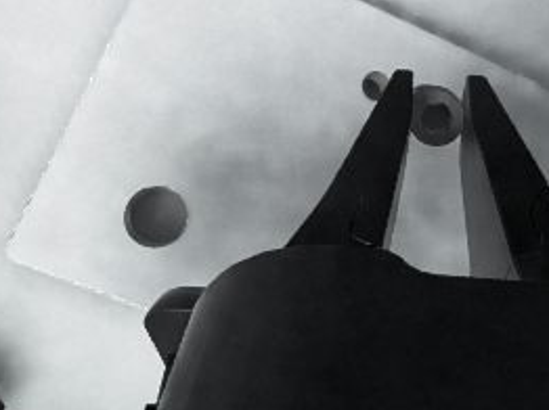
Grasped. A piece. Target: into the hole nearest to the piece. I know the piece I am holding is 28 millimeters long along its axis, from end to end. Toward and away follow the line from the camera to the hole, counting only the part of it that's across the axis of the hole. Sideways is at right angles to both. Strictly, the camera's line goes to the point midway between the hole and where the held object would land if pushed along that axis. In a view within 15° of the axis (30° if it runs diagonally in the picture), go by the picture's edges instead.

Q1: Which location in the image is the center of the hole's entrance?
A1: [376, 86]

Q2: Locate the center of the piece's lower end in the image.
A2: [424, 98]

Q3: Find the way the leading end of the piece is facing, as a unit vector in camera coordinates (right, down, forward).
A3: [-0.02, -0.15, 0.99]

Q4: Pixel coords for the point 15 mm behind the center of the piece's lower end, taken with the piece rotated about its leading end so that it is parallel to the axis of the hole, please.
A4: [443, 90]

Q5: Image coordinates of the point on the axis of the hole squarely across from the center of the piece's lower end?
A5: [403, 69]

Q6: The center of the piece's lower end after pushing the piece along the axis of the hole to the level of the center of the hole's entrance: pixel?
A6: [395, 111]

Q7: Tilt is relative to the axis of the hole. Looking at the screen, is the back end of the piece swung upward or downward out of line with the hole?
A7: downward

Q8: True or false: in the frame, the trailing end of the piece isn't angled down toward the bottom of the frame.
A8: False

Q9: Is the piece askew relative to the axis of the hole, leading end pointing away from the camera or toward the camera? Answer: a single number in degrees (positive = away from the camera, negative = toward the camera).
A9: 18

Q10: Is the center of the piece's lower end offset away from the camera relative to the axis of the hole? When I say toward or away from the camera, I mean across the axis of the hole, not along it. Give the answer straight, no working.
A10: Yes

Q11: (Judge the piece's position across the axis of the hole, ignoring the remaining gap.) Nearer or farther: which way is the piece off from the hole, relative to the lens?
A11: Farther
